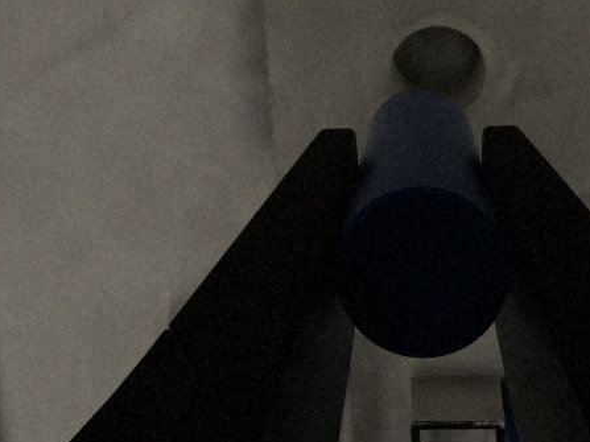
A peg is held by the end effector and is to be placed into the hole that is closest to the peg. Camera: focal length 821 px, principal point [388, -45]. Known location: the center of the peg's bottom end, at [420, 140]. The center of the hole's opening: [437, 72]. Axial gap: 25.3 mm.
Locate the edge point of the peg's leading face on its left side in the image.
[367, 142]
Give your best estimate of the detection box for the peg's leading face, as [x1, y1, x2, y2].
[367, 88, 473, 193]
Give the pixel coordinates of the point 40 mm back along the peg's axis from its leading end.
[421, 237]
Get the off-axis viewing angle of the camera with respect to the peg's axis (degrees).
14°
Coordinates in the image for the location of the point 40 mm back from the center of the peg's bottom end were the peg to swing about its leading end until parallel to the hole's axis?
[421, 306]
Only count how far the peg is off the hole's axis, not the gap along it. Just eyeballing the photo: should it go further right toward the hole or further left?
It should go further right.
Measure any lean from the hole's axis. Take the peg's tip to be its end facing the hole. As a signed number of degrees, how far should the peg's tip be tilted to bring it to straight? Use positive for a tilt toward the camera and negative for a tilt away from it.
+11°
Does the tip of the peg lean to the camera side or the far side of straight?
It leans to the far side, by 11°.
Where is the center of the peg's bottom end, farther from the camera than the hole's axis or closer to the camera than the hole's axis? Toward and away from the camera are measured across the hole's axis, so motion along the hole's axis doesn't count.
farther
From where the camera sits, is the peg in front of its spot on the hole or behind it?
behind
